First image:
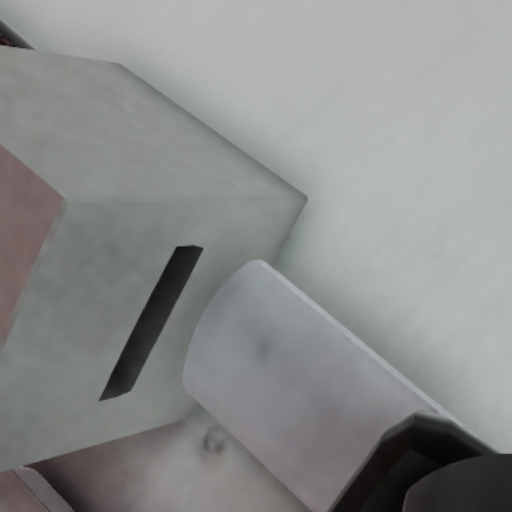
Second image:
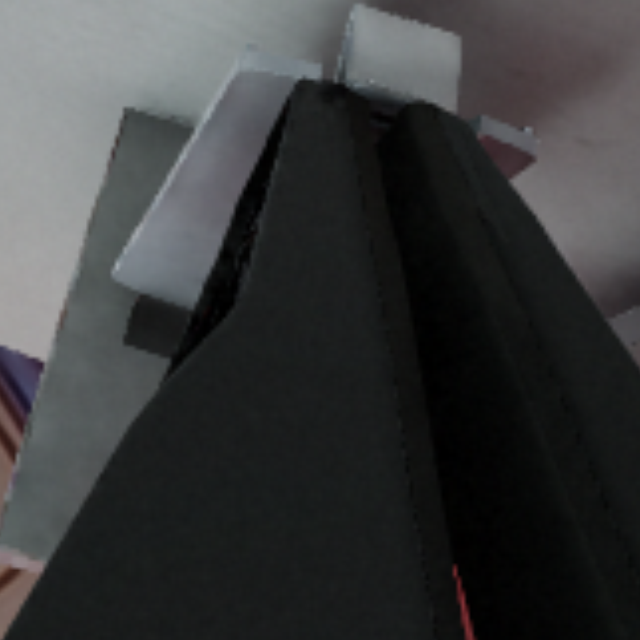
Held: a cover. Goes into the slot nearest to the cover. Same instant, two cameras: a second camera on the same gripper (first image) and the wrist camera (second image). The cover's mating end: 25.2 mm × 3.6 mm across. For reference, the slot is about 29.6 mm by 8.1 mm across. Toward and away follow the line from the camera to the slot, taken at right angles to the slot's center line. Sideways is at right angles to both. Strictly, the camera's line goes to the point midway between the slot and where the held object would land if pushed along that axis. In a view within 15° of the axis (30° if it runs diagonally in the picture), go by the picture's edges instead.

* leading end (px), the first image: (206, 312)
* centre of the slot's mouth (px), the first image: (150, 324)
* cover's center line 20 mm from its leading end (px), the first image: (303, 396)
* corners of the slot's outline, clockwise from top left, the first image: (174, 246), (206, 244), (129, 394), (96, 401)
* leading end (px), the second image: (204, 304)
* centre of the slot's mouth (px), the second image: (237, 349)
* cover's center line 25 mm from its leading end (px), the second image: (261, 242)
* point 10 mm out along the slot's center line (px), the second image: (255, 333)
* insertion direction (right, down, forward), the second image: [-0.18, 0.29, 0.94]
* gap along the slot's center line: 6 mm
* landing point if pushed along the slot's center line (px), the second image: (195, 315)
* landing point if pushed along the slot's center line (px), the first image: (178, 288)
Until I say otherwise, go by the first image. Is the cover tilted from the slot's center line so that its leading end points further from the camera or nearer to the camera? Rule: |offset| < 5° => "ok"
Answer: ok
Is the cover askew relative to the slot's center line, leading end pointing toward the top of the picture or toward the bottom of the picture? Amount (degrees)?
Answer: 1° up
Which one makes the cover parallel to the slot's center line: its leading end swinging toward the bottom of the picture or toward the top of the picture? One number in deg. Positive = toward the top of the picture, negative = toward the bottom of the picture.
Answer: -1
